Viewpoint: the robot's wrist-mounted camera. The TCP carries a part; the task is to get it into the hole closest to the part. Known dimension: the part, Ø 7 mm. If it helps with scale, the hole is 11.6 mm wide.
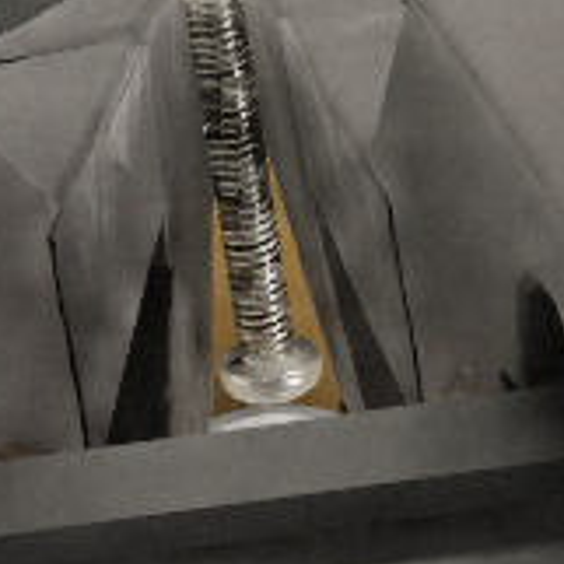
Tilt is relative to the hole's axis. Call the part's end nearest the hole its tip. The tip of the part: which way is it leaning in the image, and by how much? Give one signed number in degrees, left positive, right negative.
-4°
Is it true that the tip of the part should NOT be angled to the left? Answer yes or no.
no
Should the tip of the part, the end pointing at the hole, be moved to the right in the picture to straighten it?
No
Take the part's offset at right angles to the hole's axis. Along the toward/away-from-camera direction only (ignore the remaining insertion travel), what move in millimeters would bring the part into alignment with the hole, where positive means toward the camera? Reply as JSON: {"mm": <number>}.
{"mm": 6}
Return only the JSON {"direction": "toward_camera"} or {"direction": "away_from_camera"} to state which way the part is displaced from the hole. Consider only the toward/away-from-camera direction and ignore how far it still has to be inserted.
{"direction": "away_from_camera"}
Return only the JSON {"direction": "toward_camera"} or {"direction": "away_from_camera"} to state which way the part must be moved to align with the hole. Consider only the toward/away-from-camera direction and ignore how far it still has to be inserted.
{"direction": "toward_camera"}
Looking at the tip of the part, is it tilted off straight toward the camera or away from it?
Toward
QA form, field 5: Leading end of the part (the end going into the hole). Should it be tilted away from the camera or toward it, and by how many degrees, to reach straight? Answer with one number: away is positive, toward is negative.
5°
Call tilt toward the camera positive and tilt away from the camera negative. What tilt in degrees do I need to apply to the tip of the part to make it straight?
-5°
